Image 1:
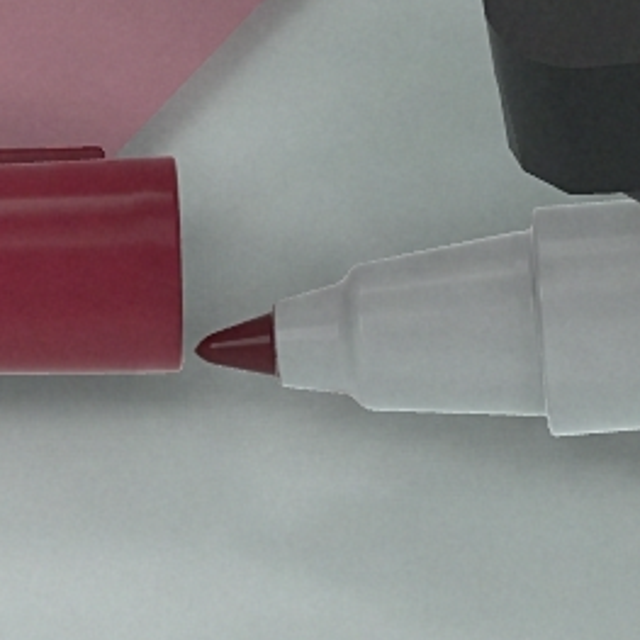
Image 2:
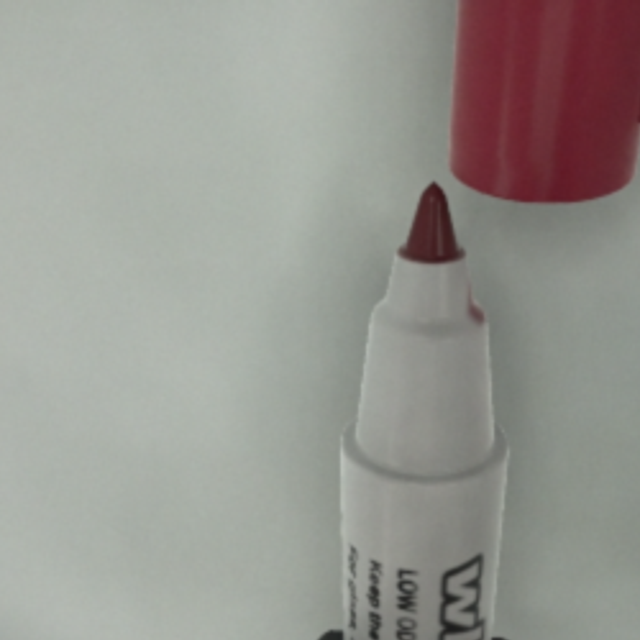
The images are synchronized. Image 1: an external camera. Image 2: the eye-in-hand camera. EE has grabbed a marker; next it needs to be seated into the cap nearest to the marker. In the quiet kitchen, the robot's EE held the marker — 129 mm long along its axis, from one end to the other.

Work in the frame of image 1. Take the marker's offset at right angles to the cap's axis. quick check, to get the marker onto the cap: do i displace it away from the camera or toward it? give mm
away from the camera, 6.5 mm
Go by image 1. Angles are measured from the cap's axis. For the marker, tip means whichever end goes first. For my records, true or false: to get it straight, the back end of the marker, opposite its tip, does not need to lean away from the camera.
False
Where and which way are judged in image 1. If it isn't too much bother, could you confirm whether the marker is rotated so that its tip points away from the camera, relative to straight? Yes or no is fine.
Yes
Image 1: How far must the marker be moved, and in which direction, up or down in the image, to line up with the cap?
6.3 mm up
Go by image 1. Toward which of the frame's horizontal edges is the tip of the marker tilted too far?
Toward the bottom edge
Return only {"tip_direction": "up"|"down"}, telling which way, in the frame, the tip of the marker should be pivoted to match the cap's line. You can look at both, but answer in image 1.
{"tip_direction": "up"}
